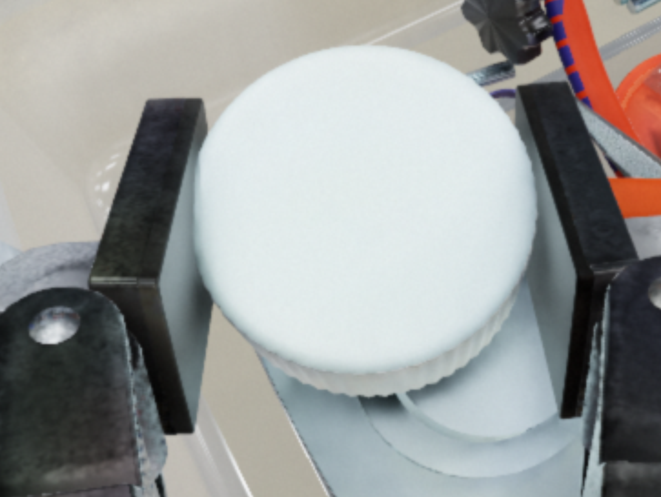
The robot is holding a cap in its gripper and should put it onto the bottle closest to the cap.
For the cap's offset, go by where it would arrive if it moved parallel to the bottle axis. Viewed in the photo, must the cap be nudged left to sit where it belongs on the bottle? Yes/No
No

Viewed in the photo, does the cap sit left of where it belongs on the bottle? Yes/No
Yes

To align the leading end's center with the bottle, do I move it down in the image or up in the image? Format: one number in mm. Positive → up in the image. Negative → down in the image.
-11

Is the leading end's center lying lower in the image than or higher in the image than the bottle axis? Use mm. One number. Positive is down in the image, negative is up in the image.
-11

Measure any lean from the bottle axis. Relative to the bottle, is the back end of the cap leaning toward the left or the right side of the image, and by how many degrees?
Toward the left side, 4 degrees

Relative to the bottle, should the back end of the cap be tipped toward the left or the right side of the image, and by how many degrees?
Toward the right side, 4 degrees
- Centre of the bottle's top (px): x=491, y=335
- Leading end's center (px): x=369, y=245
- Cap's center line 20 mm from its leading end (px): x=359, y=199
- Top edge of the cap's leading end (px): x=369, y=105
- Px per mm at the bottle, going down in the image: 7.1

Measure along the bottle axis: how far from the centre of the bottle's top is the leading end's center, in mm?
Can't tell exactly from nearly end-on: roughly 0 to 10 mm. A look from the side would help.
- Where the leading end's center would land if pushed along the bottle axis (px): x=369, y=259
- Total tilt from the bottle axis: 4°
